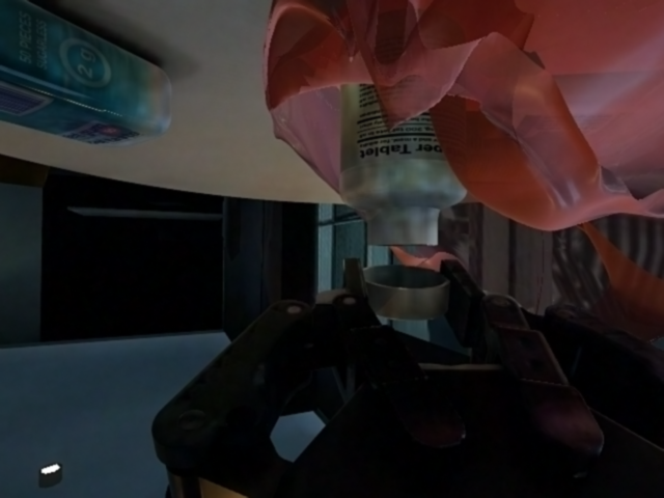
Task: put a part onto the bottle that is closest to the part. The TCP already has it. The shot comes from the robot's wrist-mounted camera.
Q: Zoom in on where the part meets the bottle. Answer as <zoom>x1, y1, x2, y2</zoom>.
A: <zoom>310, 180, 460, 330</zoom>
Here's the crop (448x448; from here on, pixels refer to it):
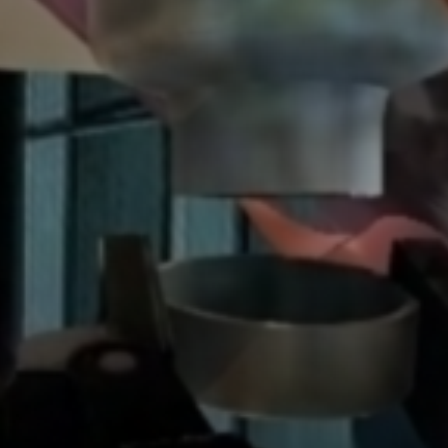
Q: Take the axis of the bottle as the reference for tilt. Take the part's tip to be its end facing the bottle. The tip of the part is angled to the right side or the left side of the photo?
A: It is angled to the right side.
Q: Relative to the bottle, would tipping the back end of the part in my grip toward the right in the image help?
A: Yes
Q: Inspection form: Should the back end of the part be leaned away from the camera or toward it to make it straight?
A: The back end should be leaned 12° toward the camera.
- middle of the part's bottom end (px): (277, 286)
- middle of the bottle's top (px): (275, 195)
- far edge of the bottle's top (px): (275, 198)
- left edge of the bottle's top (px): (171, 196)
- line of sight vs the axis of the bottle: 89°
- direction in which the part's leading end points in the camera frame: [0.02, -0.98, -0.20]
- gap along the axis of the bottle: 13.3 mm
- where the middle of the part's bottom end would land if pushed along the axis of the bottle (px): (277, 194)
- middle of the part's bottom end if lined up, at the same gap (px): (275, 283)
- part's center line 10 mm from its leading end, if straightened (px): (278, 355)
